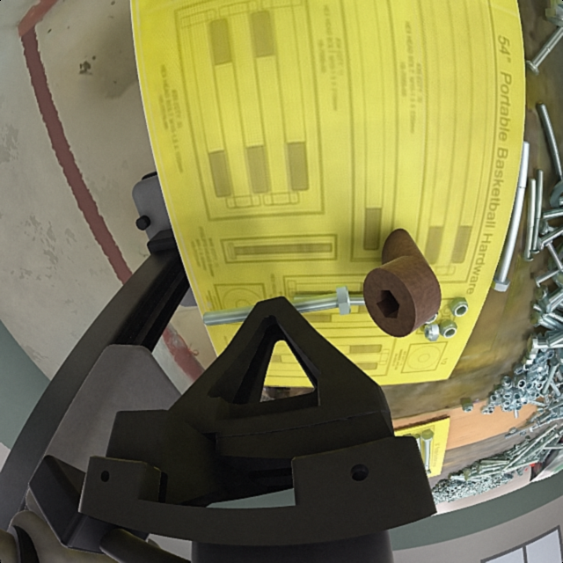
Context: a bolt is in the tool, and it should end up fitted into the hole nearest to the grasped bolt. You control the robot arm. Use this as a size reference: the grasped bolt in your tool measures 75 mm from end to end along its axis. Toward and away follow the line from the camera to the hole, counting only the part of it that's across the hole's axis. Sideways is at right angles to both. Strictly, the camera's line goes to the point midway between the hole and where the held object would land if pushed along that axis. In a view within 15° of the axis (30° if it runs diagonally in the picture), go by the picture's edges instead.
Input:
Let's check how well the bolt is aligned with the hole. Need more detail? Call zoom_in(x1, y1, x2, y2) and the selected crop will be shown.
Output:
zoom_in(280, 220, 430, 370)
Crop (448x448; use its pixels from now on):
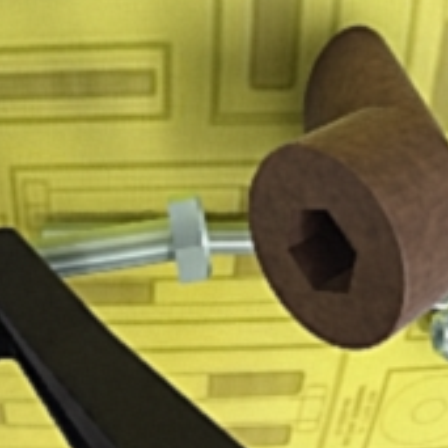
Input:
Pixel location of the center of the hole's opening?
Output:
(320, 251)
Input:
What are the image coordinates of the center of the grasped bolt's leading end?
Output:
(206, 233)
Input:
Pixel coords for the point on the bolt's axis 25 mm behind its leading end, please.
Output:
(52, 257)
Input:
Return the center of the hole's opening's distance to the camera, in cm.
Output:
13.2 cm
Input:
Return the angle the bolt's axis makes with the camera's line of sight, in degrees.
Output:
89 degrees
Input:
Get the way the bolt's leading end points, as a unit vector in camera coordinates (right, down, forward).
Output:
[0.96, -0.16, -0.21]
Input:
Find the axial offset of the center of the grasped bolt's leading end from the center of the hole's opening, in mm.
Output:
13 mm
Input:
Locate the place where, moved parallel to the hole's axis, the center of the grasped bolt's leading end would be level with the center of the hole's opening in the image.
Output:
(265, 204)
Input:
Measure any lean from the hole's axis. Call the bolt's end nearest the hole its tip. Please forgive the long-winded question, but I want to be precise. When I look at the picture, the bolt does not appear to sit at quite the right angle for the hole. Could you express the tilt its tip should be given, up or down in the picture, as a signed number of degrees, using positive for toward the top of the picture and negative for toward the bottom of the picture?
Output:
+18°
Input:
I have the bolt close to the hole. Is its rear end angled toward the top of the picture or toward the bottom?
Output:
Top
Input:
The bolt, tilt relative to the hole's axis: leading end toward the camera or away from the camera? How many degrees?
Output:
Toward, 30 degrees
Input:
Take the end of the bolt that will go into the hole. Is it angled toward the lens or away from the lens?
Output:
Toward the lens
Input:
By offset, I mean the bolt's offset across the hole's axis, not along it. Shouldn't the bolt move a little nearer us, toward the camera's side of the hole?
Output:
Yes
